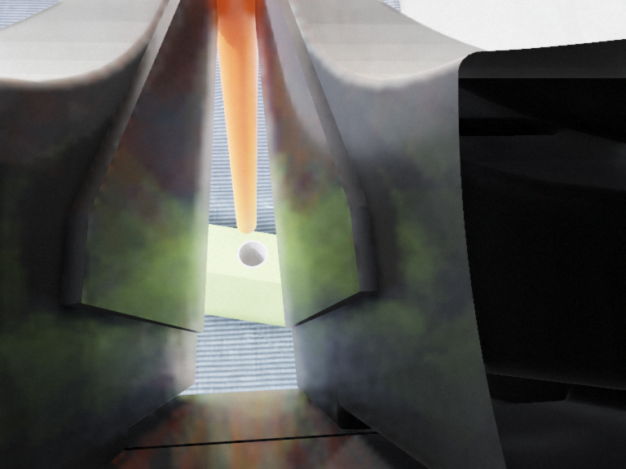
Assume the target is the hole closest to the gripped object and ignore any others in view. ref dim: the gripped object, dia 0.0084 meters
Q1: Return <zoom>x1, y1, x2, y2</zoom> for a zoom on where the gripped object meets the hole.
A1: <zoom>170, 160, 290, 280</zoom>
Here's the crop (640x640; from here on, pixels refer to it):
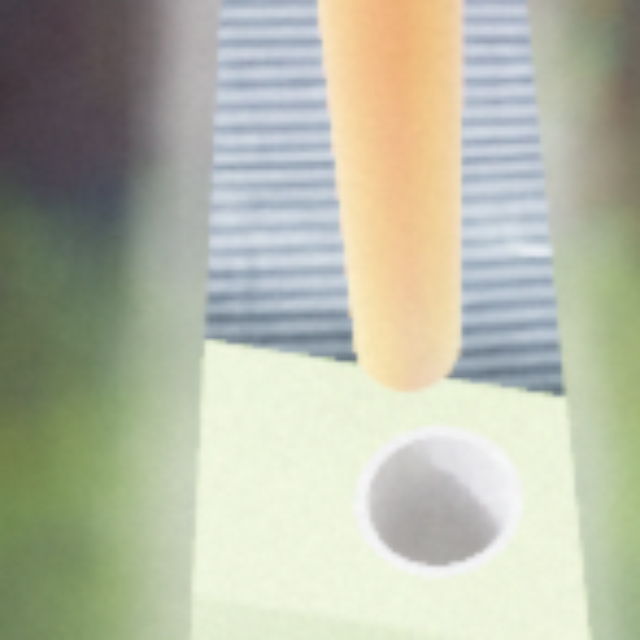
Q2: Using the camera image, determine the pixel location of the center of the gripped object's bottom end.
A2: (407, 343)
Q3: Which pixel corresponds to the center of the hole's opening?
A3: (439, 500)
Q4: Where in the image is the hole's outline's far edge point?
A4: (433, 436)
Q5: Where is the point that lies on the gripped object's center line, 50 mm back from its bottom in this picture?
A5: (397, 134)
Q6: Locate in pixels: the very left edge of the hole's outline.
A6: (366, 506)
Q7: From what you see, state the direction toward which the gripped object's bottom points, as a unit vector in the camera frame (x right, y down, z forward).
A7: [-0.10, 0.26, 0.96]
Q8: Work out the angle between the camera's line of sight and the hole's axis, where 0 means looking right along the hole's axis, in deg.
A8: 26°
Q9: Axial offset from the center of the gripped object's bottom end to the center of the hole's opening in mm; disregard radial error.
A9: 24.0 mm
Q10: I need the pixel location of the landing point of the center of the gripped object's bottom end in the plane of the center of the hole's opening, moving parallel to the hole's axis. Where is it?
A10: (418, 474)
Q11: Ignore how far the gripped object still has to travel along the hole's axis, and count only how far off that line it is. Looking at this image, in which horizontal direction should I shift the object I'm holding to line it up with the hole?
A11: To the right.
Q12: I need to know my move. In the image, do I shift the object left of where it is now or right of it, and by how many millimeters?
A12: Right of it, 1.6 mm
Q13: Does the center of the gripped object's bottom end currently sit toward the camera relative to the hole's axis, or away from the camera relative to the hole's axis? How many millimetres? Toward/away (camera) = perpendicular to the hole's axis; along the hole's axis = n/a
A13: away, 2.7 mm
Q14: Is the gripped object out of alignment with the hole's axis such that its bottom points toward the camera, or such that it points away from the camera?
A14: away
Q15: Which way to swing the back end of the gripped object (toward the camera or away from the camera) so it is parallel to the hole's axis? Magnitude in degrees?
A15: away, 13°
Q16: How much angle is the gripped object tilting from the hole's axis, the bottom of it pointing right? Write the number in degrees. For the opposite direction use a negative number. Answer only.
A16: -1
